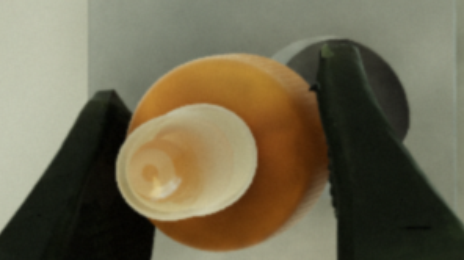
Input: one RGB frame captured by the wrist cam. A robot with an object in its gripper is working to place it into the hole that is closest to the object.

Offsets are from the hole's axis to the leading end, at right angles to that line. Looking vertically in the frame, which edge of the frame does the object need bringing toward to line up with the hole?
The top edge
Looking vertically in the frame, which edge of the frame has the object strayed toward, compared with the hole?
The bottom edge
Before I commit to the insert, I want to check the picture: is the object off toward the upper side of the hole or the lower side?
It's off toward the lower side in the picture.
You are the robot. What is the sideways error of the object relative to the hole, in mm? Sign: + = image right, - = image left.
-11.8 mm
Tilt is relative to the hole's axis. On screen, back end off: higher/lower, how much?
Higher, 5°
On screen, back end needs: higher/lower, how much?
Lower, 5°
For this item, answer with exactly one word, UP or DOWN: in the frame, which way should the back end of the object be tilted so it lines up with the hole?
DOWN
